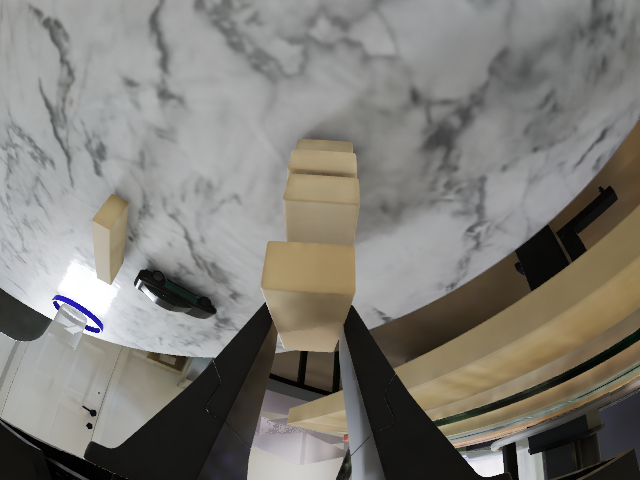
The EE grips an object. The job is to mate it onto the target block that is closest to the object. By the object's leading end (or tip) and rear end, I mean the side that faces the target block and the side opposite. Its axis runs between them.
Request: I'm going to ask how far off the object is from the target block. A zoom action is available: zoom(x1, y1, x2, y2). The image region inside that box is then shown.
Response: zoom(190, 120, 460, 390)
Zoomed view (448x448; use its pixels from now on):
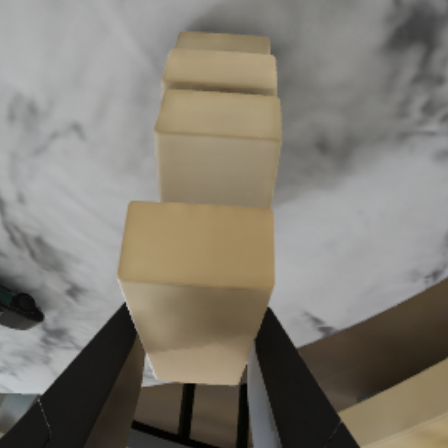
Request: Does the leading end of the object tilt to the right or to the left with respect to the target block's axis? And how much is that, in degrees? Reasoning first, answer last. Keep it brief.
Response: Leading end at [200, 289]
10 mm back along its center line: [197, 332]
If it were straight, that would be at [196, 328]
The difference has a component of 1.5 px to the right
At about 4.7 px/mm, that's 1.5 / 4.7 = 0.3 mm
Its rear end leans asin(0.3 / 10) = 2° that way, so its leading end points to the left
Answer: 2° left
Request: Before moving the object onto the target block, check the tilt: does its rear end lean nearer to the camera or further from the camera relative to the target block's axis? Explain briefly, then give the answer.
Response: If it were straight, the object would be seen about 57° from end-on
It's seen about 68° from end-on
Its rear end leans 68 - 57 = 11° further from the camera, so its leading end points nearer to the camera
Answer: further
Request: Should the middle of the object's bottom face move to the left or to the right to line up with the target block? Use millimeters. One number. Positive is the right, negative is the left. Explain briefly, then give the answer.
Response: Leading end at [200, 289], target block at [212, 252]
Gap along the axis ≈ 12.9 mm
Pushed straight on, it lands at [204, 244]
Its miss has a component of 7.9 px to the left
Scale that way ≈ 4.15 px/mm
Offset = 7.9 / 4.15 = 1.9 mm
Answer: 1.9
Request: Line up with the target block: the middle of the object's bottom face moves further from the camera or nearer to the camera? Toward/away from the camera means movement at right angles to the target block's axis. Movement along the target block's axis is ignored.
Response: further
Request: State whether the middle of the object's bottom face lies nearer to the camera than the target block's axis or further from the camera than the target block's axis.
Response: nearer
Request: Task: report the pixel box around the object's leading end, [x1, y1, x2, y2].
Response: [127, 197, 274, 338]
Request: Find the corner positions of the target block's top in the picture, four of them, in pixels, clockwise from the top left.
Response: [151, 129], [284, 139], [250, 328], [166, 322]
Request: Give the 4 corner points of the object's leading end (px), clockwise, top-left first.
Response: [127, 197], [274, 205], [240, 338], [159, 334]
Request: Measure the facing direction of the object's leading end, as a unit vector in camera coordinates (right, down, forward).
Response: [0.05, -0.84, 0.54]
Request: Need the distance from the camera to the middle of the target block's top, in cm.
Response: 12.1 cm
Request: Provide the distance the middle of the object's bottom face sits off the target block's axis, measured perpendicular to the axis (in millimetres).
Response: 3.4
